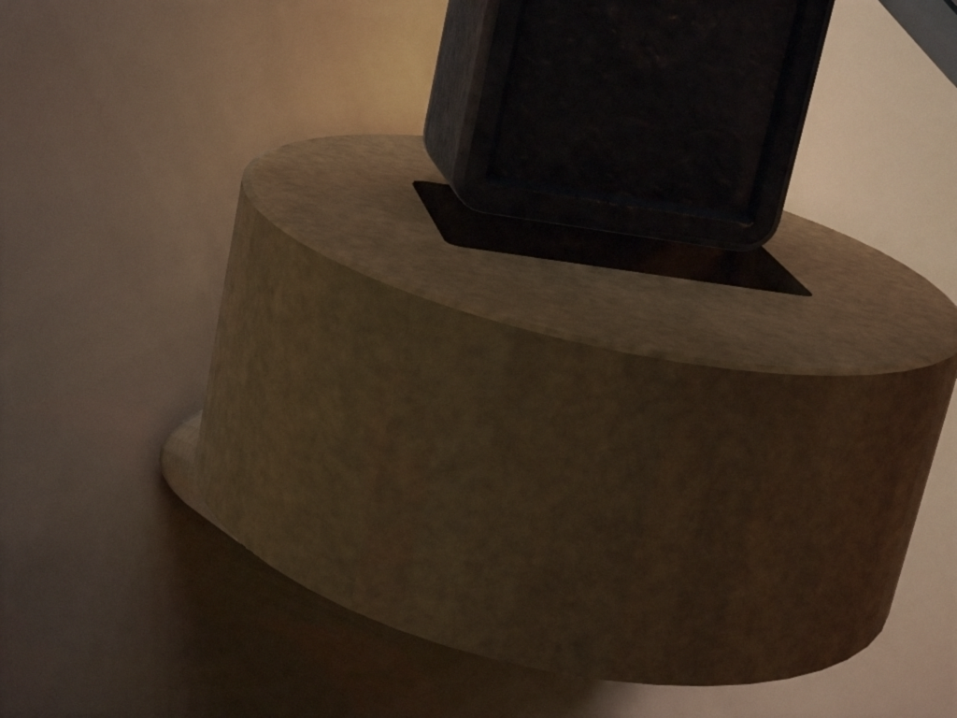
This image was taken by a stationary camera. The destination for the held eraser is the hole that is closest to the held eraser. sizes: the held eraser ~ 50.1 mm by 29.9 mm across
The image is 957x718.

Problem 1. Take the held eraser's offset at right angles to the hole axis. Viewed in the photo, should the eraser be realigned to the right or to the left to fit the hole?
Right

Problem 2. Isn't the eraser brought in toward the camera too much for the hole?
No
